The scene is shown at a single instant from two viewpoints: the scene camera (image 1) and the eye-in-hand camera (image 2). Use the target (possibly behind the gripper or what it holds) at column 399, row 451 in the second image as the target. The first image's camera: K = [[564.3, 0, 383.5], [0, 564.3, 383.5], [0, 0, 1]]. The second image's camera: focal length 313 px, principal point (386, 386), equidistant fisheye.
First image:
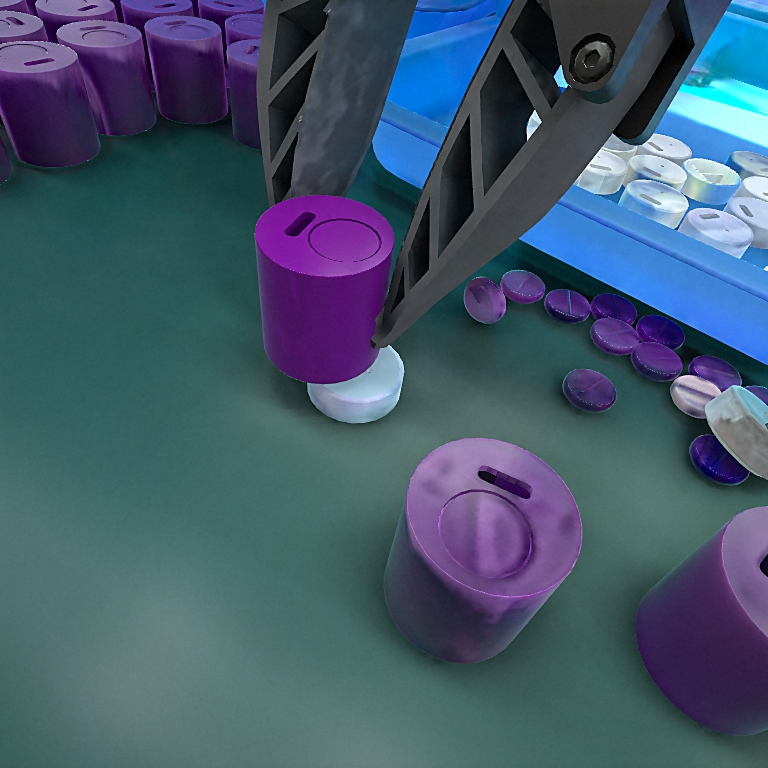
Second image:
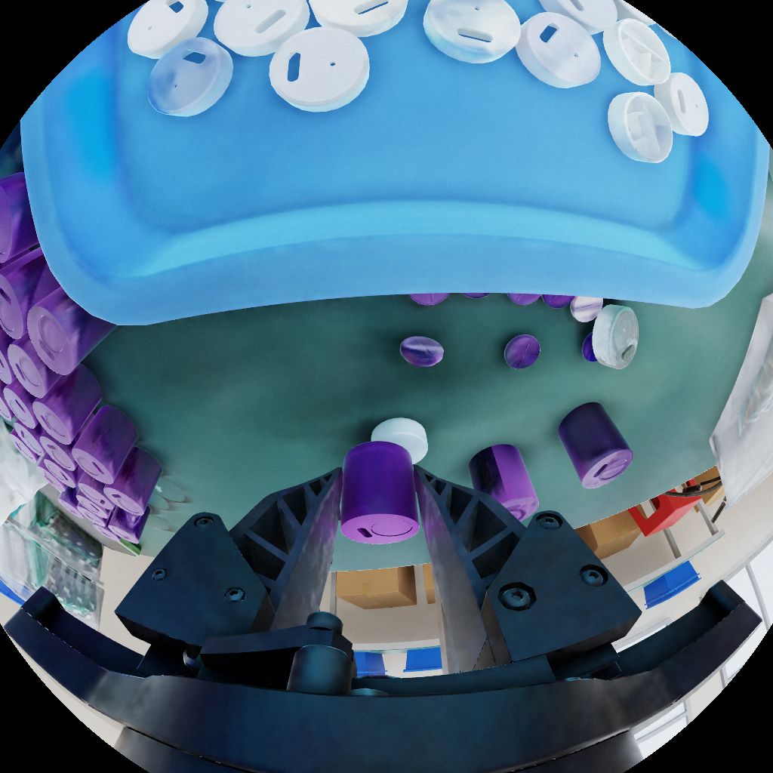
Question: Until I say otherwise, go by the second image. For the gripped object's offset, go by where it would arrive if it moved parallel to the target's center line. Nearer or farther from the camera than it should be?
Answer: farther
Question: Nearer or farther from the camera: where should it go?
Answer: nearer
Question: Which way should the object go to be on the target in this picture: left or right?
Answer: right
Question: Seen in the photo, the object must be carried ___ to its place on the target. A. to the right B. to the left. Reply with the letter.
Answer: A
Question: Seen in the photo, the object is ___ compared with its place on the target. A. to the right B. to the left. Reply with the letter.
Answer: B
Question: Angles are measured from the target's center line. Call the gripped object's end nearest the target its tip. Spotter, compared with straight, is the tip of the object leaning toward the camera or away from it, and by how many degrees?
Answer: Toward the camera, 2°
